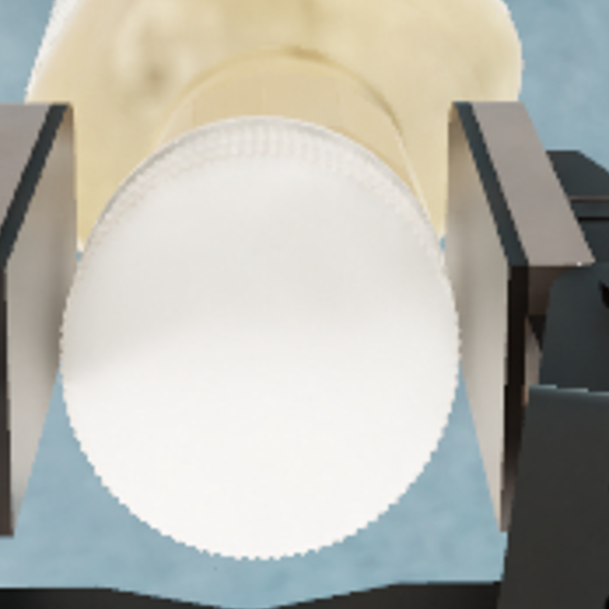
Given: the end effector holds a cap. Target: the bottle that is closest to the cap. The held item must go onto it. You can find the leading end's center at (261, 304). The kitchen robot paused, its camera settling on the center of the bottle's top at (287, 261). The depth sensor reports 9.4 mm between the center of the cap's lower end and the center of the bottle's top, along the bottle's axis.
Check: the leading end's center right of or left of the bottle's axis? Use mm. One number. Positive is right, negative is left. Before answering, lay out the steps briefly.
Leading end at (261, 304), bottle at (287, 261)
Gap along the axis ≈ 9.4 mm
Pushed straight on, it lands at (259, 262)
Its miss has a component of 28.4 px left
Scale that way ≈ 9.33 px/mm
Offset = 28.4 / 9.33 = 3.0 mm
Final answer: -3.0

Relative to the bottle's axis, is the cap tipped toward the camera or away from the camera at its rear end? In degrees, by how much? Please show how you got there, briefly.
Leading end at (261, 304)
10 mm back along its center line: (261, 328)
If it were straight, that would be at (265, 356)
The difference has a component of 25.5 px toward the camera
At about 9.72 px/mm, that's 25.5 / 9.72 = 2.6 mm
Its rear end leans asin(2.6 / 10) = 15° that way, so its leading end points away from the camera
Final answer: toward, 15°
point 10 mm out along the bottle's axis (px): (292, 306)
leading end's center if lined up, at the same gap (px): (291, 303)
